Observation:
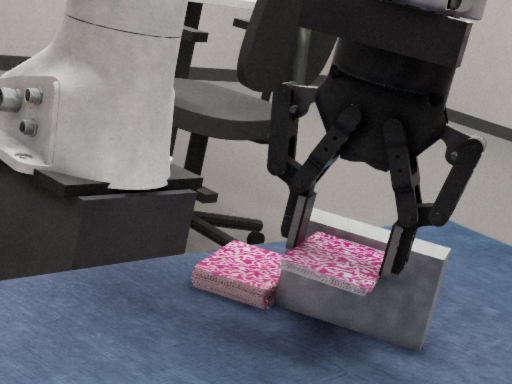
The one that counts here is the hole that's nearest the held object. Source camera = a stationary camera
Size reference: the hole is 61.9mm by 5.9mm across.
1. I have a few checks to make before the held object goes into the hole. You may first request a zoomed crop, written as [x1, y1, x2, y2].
[280, 190, 430, 340]
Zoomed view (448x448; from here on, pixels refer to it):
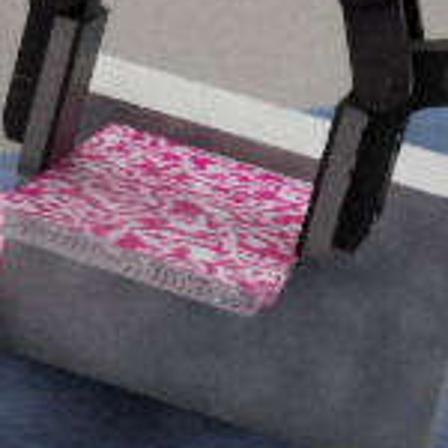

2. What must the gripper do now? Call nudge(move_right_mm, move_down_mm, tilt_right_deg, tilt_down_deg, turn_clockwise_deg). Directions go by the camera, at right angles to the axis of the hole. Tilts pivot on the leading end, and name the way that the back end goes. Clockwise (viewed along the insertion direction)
nudge(-0.3, 0.5, -1, 0, -1)
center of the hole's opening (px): (221, 168)
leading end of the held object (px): (222, 167)
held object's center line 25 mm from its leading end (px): (198, 192)
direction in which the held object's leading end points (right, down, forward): [0.31, -0.17, 0.93]
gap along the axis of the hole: 1 mm
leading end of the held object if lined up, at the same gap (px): (221, 169)
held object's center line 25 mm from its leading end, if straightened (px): (197, 192)
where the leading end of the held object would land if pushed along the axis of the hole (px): (223, 167)
